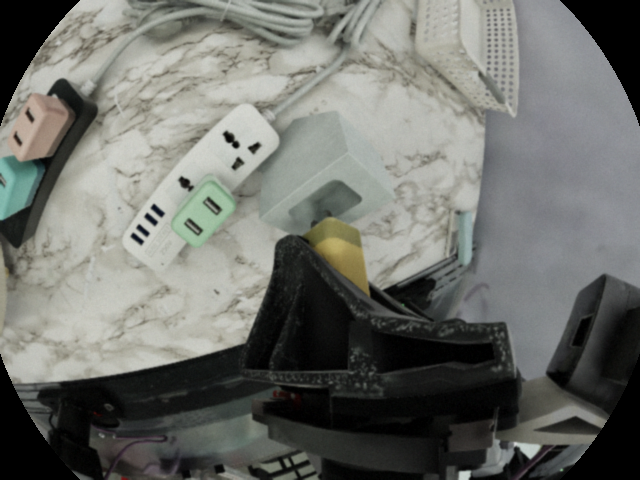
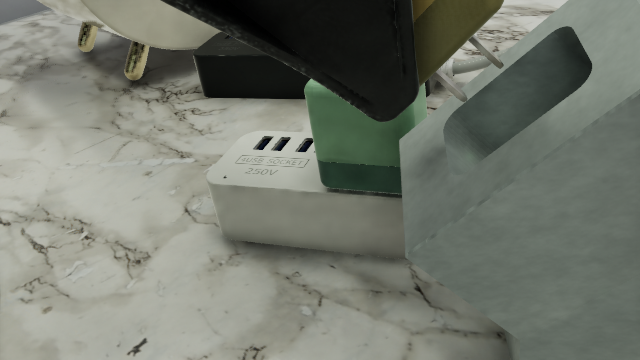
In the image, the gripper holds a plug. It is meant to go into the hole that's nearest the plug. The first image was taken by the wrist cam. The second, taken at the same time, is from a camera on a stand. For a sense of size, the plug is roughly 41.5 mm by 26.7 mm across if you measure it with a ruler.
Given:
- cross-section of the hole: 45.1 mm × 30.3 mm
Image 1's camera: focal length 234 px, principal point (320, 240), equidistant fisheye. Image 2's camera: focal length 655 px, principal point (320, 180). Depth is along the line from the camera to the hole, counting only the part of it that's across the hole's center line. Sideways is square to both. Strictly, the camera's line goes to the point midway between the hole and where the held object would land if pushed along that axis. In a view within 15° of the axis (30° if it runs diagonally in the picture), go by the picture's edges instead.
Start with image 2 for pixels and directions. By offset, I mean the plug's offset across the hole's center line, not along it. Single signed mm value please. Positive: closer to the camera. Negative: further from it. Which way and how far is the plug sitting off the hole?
-3
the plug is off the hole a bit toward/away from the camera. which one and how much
away, 3 mm
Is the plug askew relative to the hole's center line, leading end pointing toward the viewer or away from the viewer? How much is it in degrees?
2° toward
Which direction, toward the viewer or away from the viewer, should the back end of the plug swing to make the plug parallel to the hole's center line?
toward
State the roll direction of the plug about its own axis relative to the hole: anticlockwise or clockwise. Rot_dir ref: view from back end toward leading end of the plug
anticlockwise
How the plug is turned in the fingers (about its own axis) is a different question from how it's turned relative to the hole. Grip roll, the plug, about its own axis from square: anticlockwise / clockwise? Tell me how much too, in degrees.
8° anticlockwise
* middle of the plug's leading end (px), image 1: (321, 216)
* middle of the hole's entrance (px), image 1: (324, 206)
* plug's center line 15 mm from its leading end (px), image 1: (322, 236)
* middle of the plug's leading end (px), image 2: (482, 82)
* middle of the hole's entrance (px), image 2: (509, 100)
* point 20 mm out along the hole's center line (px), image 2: (459, 54)
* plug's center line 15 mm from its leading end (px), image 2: (444, 46)
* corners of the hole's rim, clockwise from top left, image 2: (441, 121), (567, 19), (598, 74), (450, 183)
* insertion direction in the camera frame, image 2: [0.75, 0.55, 0.37]
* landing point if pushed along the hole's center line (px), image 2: (502, 100)
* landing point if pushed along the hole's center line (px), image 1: (320, 206)
